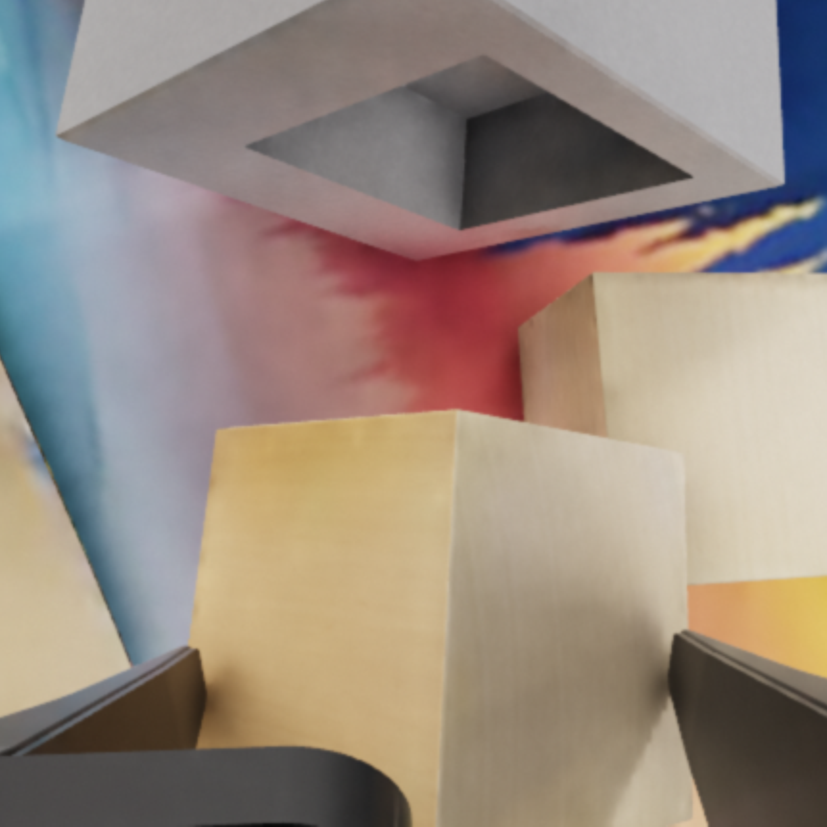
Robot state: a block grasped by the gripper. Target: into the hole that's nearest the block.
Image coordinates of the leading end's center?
(450, 440)

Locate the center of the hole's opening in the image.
(469, 161)

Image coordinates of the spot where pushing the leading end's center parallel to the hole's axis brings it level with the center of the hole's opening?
(467, 173)

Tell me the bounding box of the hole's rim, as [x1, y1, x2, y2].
[242, 54, 694, 230]

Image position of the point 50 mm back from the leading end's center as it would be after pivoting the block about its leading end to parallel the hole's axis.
(428, 758)

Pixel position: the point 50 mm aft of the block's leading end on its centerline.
(433, 759)

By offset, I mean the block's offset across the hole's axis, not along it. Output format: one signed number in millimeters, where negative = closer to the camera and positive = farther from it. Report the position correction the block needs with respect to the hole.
-6

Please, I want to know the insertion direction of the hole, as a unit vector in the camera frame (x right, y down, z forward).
[0.06, -0.94, 0.32]

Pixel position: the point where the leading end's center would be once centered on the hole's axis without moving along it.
(450, 436)

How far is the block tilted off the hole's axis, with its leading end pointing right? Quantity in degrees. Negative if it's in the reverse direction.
-1

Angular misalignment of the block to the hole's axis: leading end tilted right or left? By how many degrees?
Left, 1 degree

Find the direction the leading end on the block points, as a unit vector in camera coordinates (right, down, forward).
[0.05, -0.94, 0.33]
